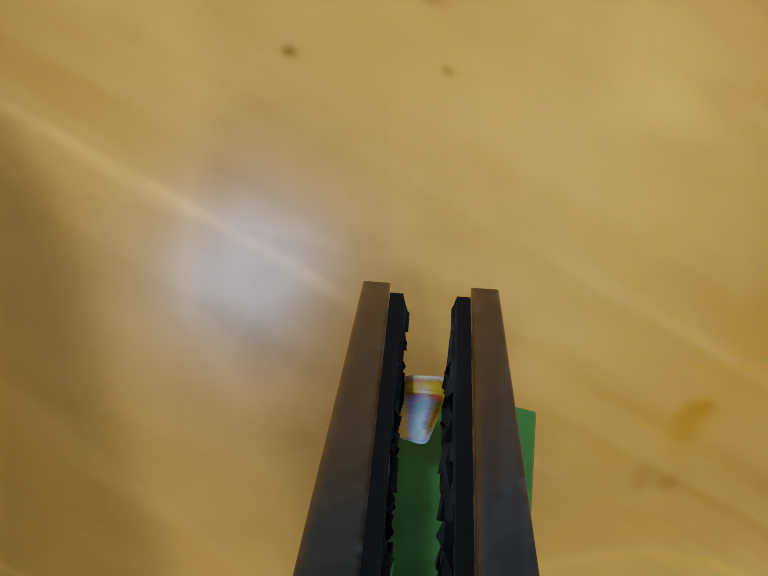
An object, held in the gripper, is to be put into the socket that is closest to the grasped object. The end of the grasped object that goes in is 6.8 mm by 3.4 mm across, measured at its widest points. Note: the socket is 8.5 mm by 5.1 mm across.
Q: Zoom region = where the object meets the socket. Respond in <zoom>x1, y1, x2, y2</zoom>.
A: <zoom>310, 296, 590, 576</zoom>
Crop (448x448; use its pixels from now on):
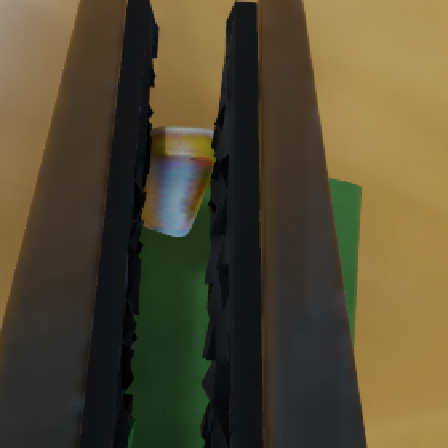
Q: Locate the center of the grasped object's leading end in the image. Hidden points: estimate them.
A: (163, 225)
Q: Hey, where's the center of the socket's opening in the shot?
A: (97, 428)
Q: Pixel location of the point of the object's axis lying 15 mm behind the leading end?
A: (186, 138)
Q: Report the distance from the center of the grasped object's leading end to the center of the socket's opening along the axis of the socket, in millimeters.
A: 30.2 mm
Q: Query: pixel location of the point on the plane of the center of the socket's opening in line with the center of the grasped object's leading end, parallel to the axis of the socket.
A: (110, 364)
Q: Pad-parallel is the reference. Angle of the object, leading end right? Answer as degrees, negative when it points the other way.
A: -6
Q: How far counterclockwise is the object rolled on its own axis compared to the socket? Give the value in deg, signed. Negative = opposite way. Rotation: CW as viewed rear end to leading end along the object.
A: -1
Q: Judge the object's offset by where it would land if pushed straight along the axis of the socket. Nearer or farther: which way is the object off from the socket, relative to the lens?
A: Farther
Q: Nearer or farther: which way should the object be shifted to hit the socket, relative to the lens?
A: Nearer
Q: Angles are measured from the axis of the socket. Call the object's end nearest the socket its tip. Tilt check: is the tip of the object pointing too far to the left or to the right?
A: right
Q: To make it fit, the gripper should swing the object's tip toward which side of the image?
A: Left
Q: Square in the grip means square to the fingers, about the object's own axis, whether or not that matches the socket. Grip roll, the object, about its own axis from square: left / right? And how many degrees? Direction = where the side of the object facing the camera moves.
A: left, 6 degrees
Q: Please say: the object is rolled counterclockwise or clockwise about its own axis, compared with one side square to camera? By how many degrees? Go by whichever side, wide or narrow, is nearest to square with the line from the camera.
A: counterclockwise, 3 degrees
